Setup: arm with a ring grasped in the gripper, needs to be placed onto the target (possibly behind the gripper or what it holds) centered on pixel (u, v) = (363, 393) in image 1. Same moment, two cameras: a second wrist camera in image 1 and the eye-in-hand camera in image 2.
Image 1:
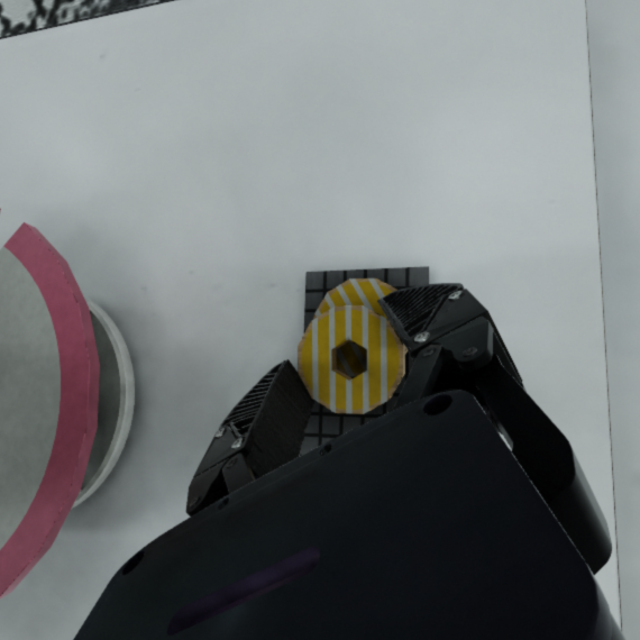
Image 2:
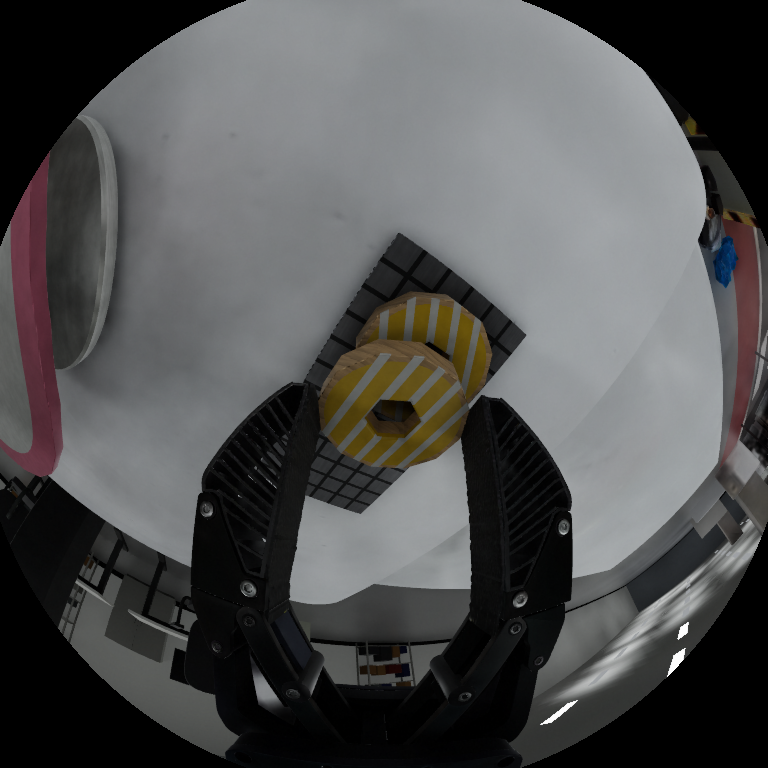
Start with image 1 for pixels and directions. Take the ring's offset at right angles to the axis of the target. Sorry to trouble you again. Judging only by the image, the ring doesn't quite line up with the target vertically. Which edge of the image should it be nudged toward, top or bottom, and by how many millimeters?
Bottom, 18.2 mm
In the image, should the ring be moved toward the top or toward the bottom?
Bottom
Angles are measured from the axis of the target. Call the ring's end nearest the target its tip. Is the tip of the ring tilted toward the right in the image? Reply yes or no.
yes
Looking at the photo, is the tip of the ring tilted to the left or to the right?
To the right.
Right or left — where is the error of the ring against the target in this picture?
Left
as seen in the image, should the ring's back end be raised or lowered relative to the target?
it should be raised.
